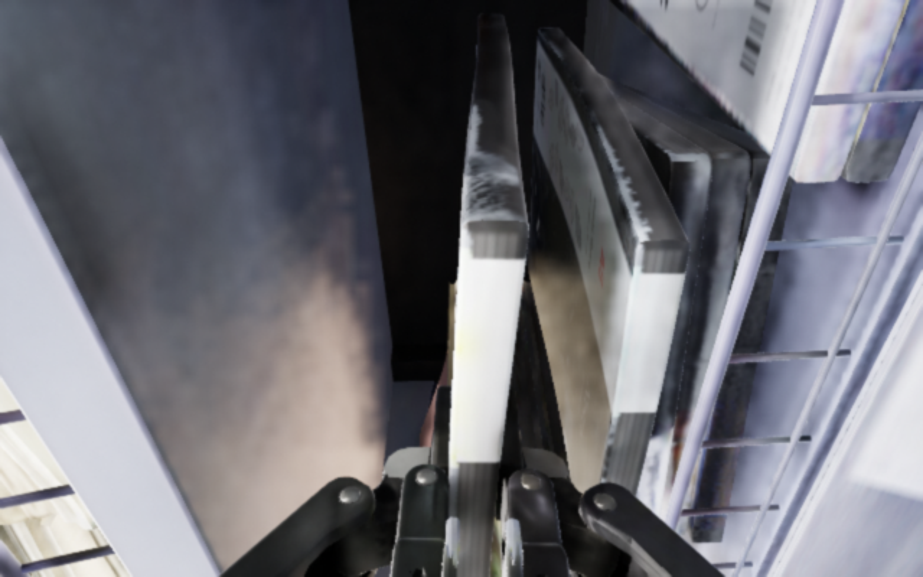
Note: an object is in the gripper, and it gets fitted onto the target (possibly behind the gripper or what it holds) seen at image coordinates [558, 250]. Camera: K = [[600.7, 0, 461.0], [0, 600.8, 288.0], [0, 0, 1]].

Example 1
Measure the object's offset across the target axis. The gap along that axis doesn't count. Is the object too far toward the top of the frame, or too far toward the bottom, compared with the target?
Too far toward the bottom
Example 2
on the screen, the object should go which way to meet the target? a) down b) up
b
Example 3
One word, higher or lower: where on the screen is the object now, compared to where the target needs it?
lower
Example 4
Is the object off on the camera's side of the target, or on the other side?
the camera's side
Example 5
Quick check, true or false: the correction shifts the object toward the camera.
False
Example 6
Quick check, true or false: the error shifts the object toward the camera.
True
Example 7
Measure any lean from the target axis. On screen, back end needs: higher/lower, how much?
Lower, 5°
